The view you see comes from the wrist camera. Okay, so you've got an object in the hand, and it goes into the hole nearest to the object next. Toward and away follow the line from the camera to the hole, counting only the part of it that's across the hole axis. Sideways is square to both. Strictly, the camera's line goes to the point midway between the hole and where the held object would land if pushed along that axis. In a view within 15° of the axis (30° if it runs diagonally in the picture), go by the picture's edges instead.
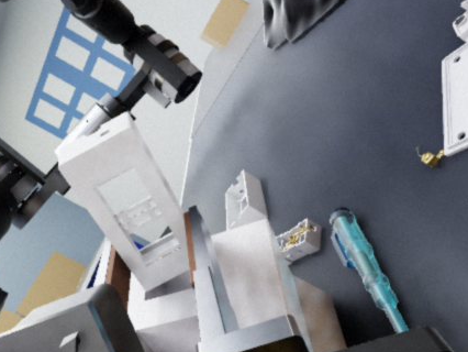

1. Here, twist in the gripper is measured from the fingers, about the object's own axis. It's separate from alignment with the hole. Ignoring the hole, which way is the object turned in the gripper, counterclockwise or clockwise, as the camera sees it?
It's turned counterclockwise in the gripper.
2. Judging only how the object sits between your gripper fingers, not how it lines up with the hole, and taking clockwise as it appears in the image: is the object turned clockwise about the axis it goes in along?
No
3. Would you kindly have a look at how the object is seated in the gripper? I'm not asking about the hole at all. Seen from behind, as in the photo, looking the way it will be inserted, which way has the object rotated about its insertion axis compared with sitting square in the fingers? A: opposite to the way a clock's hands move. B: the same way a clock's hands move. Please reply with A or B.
A
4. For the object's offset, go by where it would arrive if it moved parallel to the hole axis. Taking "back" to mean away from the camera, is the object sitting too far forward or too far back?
too far back
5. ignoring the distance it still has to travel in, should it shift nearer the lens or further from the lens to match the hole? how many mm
nearer the lens, 5 mm
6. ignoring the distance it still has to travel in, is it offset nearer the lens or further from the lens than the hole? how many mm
further from the lens, 5 mm
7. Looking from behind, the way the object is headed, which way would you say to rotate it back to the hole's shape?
Clockwise.
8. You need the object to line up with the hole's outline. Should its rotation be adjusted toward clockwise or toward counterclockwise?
It should be adjusted toward clockwise.
